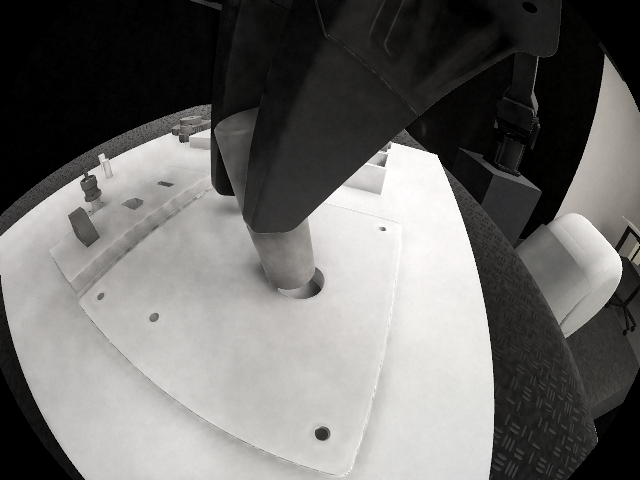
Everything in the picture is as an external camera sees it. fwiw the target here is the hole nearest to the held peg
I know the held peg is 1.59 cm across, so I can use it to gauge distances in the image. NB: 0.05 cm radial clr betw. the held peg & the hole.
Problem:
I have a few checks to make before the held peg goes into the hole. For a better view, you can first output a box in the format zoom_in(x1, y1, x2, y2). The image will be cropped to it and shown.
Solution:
zoom_in(210, 210, 350, 350)
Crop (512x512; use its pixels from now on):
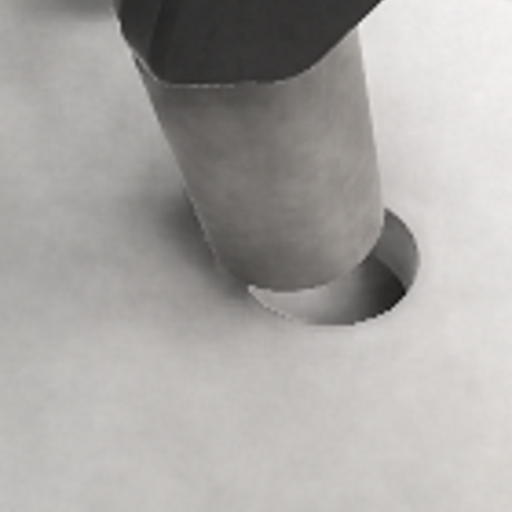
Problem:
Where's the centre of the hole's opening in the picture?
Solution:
[328, 252]
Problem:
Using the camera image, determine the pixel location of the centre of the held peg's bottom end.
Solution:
[295, 218]
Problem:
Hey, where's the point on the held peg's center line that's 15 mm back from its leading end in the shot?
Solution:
[263, 102]
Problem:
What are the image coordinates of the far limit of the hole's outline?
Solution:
[328, 190]
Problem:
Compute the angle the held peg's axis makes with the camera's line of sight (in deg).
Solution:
37°
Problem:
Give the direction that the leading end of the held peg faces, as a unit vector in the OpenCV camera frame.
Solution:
[0.07, 0.68, 0.73]
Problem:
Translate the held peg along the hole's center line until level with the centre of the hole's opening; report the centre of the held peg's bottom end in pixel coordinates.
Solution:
[295, 266]
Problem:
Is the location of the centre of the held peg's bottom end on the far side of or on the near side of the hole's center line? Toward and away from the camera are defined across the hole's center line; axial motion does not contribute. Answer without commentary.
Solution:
near side
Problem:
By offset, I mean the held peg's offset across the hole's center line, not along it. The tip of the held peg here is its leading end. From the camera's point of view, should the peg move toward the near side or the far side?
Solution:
Toward the far side.
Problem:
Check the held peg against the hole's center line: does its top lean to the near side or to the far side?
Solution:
near side
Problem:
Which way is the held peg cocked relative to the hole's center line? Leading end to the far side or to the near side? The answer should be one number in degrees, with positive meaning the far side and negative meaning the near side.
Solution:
8
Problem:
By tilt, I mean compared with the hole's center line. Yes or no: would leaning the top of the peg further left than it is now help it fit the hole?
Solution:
no
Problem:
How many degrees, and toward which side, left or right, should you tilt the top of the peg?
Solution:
9 degrees, right
